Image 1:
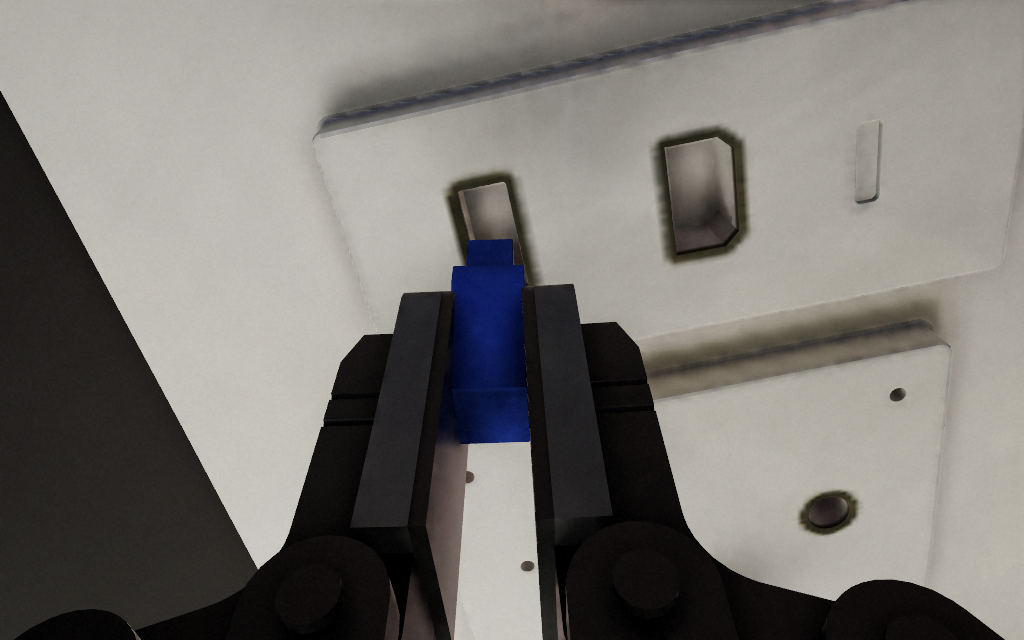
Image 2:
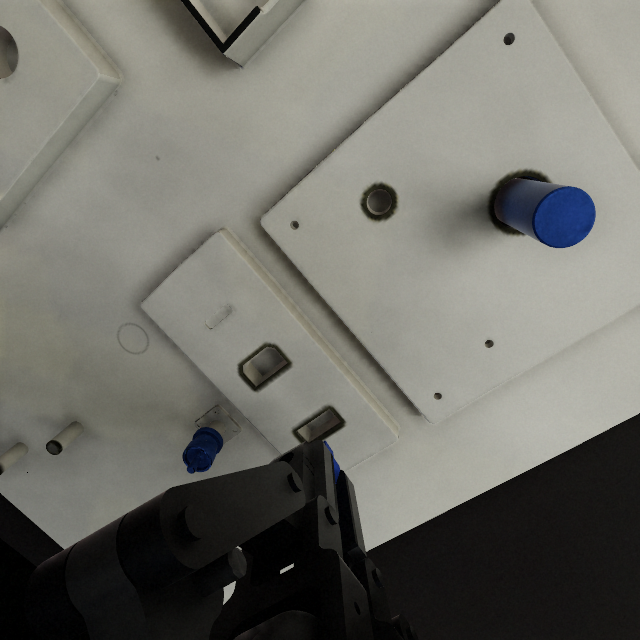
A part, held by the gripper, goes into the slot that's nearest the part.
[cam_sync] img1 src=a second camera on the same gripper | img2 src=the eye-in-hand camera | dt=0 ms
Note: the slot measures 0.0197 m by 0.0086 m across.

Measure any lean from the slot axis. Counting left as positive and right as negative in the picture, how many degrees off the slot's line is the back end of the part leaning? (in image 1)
2°

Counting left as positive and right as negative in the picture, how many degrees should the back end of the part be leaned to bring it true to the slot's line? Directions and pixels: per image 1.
-2°

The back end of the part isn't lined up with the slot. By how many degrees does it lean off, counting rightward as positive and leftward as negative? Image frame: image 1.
-2°

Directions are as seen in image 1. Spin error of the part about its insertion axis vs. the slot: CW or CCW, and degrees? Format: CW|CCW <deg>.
CW 8

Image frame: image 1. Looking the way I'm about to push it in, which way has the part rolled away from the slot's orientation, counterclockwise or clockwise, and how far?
Clockwise, 8°.

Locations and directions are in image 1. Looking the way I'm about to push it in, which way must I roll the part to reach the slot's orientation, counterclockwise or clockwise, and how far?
Counterclockwise, 8°.

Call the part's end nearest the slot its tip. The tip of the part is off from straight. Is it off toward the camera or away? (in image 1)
toward

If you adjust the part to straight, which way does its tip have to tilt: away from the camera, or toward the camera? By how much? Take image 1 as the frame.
Away from the camera, 10 degrees

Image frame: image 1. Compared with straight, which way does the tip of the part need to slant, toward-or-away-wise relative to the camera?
Away from the camera
